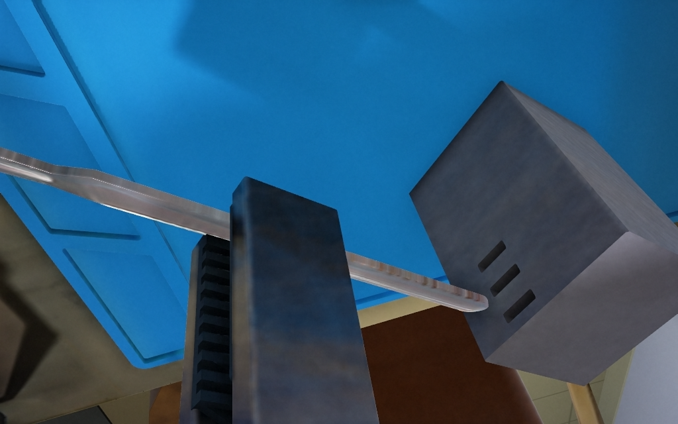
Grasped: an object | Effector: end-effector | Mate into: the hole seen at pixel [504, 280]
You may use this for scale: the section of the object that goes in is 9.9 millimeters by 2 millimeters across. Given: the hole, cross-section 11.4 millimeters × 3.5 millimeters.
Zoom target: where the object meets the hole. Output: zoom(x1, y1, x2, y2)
zoom(390, 210, 570, 390)
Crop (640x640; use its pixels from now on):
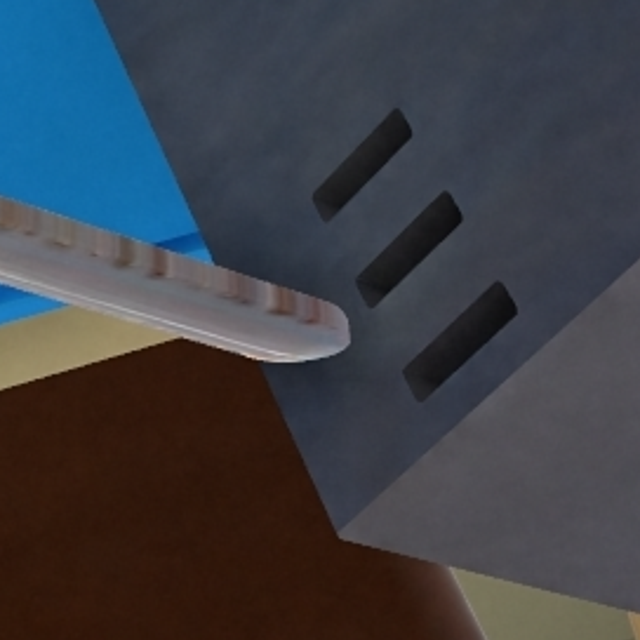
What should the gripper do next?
Roll the object 25° anticlockwise, as seen from its rear end. Shift the object 9.2 mm toward the top of the picture and 2.0 mm toward the viewer. Then slide it straight in.
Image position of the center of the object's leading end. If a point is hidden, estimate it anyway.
(330, 345)
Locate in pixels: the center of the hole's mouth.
(407, 250)
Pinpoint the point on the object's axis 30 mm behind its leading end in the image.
(42, 256)
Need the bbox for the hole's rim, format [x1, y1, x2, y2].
[353, 187, 465, 311]
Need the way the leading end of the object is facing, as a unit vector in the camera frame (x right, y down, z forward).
[0.82, 0.30, 0.48]
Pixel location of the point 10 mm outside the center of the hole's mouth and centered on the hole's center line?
(319, 219)
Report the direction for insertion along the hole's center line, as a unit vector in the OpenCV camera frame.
[0.83, 0.30, 0.47]
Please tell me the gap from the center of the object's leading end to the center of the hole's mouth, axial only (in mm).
3.0 mm
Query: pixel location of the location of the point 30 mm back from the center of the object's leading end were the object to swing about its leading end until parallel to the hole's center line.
(39, 254)
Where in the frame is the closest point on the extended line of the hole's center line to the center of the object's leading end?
(382, 241)
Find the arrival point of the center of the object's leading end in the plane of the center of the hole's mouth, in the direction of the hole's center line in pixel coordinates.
(356, 353)
